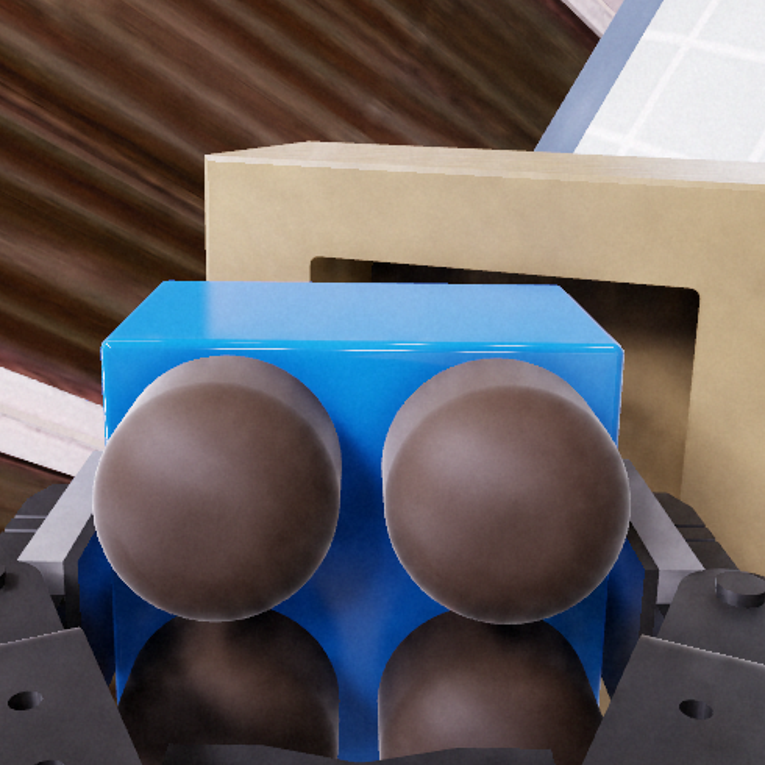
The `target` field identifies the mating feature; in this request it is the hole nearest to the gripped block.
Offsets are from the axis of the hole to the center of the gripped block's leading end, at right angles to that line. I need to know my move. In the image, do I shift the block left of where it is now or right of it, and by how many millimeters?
Right of it, 16.6 mm
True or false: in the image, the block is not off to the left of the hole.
False
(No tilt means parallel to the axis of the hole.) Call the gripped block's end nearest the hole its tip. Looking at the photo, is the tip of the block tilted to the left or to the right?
To the left.
